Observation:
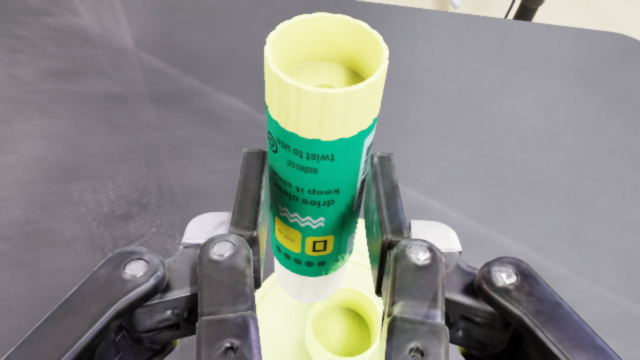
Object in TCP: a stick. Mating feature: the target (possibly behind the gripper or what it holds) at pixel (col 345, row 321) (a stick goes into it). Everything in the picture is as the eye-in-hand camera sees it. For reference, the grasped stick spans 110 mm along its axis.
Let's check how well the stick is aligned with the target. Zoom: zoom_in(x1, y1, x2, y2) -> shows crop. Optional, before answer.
zoom_in(140, 10, 490, 360)
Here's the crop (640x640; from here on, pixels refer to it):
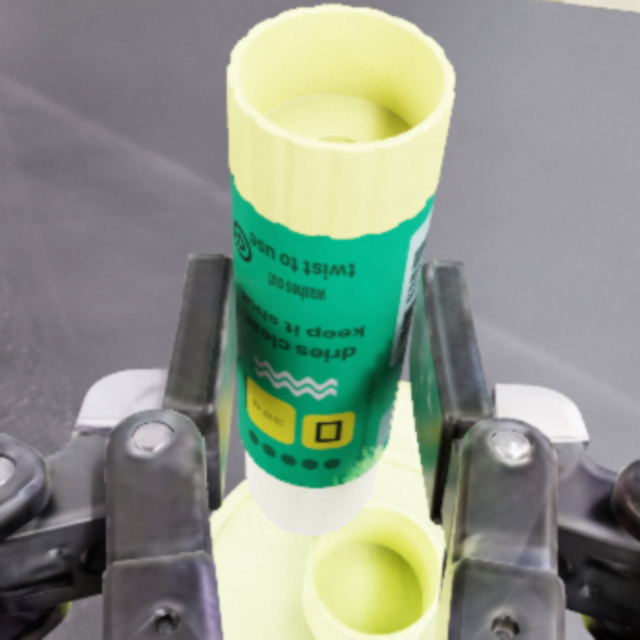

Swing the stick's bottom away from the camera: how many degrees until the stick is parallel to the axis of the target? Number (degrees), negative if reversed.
10

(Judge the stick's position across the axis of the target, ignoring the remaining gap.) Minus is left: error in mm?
-17.6 mm

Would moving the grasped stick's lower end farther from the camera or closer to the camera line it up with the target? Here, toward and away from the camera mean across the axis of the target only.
closer

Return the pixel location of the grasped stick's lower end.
(310,483)

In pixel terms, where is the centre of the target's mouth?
(376,569)

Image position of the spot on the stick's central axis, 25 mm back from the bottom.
(314,420)

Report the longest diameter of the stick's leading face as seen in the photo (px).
116

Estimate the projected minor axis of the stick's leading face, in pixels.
102

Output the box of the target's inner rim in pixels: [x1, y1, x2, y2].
[311, 507, 439, 635]

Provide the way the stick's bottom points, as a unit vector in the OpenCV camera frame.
[-0.05, 0.62, 0.78]

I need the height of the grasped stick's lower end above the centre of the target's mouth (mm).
11.2

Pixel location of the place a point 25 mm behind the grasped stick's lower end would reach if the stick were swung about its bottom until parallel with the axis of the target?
(313,441)

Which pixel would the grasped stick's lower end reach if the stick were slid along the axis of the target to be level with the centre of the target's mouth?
(308,500)

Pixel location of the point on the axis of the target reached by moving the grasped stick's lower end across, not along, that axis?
(380,556)
